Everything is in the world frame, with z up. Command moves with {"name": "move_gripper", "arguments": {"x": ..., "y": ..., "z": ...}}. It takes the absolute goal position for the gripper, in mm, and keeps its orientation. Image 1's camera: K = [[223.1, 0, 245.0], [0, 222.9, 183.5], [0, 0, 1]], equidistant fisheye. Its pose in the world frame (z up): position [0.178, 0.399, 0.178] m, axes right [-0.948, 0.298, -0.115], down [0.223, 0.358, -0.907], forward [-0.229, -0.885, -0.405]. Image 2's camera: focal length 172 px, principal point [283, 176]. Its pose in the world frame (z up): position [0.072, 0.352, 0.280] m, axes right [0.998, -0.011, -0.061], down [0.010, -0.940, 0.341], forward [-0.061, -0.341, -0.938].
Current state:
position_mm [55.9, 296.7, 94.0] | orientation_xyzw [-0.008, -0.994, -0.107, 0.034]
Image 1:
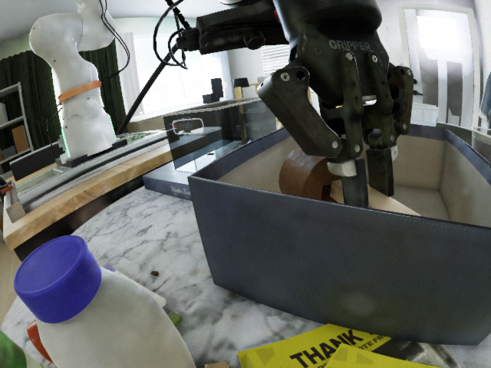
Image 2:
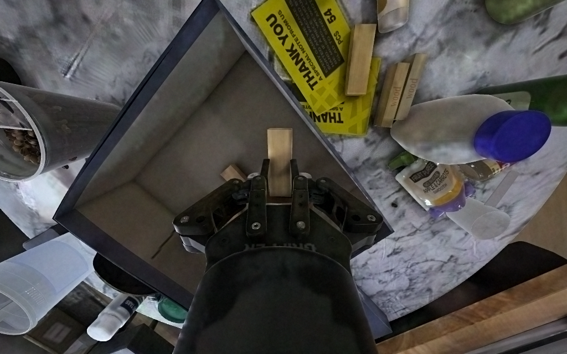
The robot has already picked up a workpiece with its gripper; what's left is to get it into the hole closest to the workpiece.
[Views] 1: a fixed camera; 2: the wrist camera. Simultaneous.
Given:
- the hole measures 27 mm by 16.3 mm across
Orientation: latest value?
[-0.008, -0.994, -0.107, 0.034]
